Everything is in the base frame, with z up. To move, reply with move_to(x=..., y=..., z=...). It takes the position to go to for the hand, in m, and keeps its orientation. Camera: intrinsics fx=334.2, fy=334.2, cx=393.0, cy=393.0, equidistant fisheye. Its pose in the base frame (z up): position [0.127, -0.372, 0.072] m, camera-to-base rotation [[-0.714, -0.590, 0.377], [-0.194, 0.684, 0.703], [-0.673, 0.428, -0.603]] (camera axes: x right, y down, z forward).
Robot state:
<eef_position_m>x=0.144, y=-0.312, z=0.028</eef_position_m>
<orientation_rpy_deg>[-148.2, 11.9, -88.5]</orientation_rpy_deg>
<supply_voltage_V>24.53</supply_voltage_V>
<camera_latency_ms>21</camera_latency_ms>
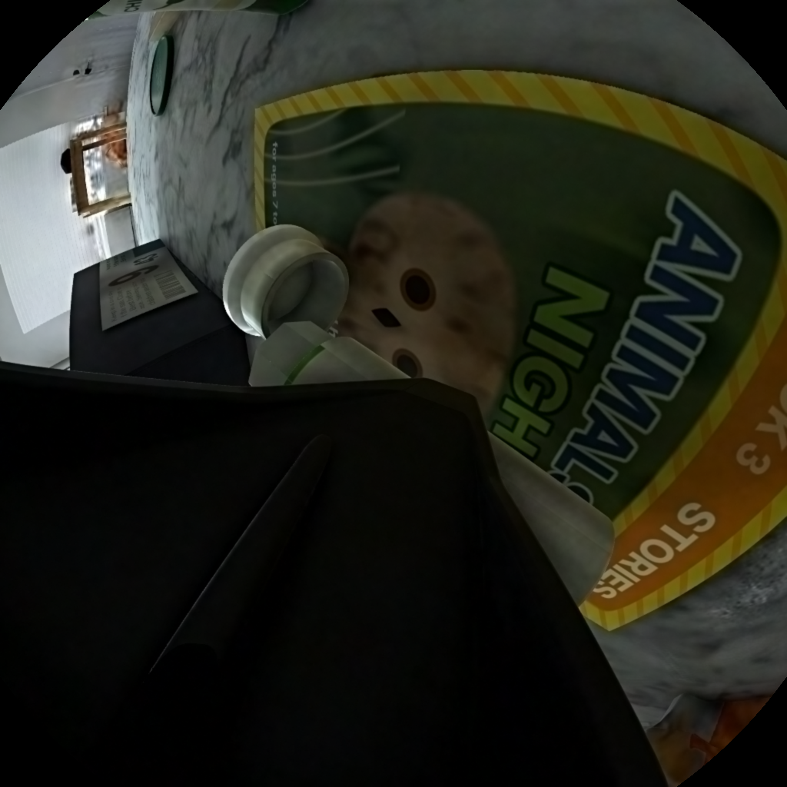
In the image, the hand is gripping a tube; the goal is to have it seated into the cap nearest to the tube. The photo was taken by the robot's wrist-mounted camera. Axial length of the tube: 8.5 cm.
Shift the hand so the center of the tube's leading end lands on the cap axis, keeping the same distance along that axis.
move_to(x=0.144, y=-0.324, z=0.018)
